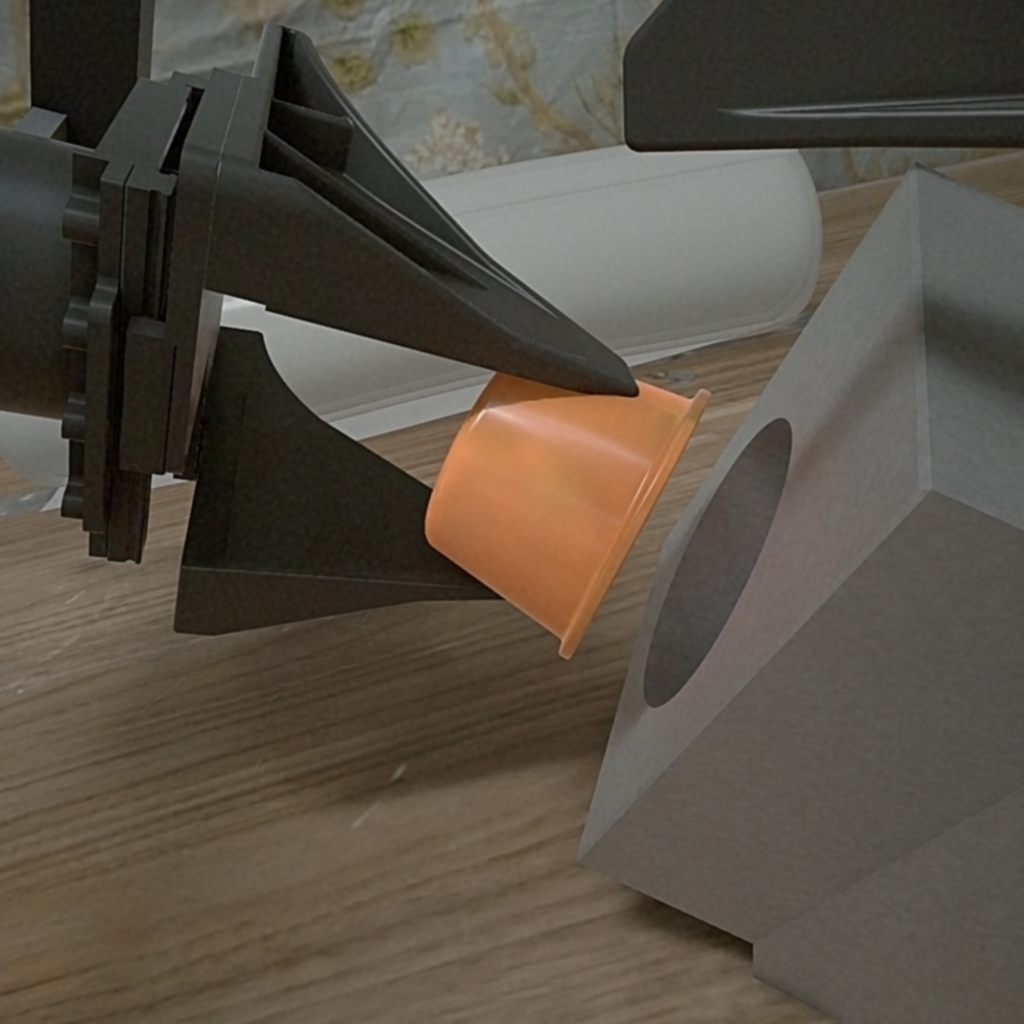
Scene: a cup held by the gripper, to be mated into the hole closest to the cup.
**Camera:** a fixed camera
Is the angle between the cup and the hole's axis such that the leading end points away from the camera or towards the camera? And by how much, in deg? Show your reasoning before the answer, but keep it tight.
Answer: If it were straight, the cup would be seen about 83° from end-on
It's seen about 89° from end-on
Its tail end leans 89 - 83 = 6° away from the camera, so its leading end points towards the camera
=> towards, 6°

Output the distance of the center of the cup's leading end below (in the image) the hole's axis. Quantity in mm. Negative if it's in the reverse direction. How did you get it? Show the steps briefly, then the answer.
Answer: Leading end at (639, 527), hole at (711, 561)
Gap along the axis ≈ 16.4 mm
Pushed straight in, it lands at (711, 560)
Its miss has a component of 0.8 px up in the image
Scale that way ≈ 4.81 px/mm
Offset = 0.8 / 4.81 = 0.2 mm
=> -0.2

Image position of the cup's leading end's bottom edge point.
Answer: (569, 658)

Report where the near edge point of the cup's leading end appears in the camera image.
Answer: (642, 527)

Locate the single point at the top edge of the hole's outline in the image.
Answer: (778, 418)

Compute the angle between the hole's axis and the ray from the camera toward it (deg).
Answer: 78°

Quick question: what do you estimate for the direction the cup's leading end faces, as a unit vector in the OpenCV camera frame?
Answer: [0.87, 0.47, -0.12]

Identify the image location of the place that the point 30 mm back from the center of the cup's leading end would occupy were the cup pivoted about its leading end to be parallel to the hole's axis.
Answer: (508, 468)

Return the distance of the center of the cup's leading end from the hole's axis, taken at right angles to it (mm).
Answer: 0.3 mm
